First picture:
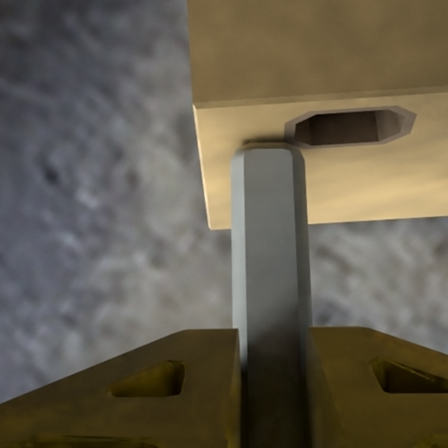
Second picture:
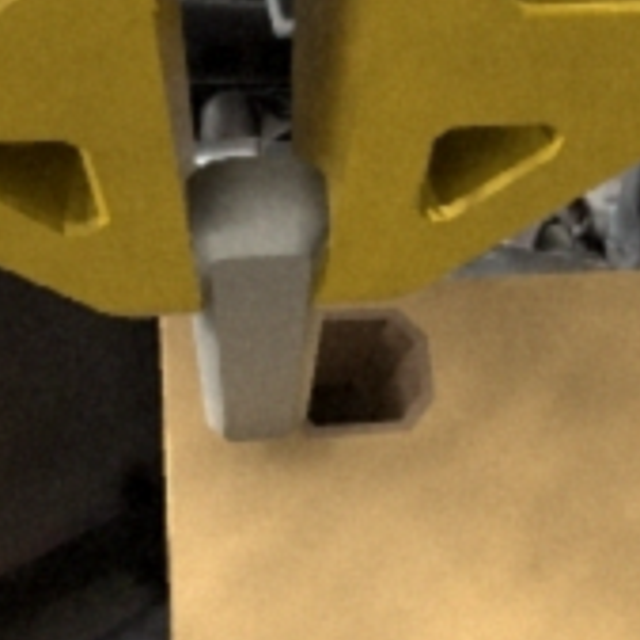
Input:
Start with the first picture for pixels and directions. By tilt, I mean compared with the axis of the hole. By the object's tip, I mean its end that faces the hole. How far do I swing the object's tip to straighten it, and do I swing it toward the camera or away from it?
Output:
4.1°, toward the camera
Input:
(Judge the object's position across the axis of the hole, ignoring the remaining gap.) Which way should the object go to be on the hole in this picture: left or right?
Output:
right
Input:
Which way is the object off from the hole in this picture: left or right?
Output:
left
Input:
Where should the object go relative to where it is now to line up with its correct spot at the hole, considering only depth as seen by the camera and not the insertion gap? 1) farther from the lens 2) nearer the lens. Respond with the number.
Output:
2
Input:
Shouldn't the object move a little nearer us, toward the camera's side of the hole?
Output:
Yes
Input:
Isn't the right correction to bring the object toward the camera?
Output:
Yes
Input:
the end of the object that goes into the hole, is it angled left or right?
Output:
right
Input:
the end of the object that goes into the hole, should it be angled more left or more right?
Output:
left
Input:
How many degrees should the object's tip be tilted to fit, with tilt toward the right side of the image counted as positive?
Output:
-2.7°
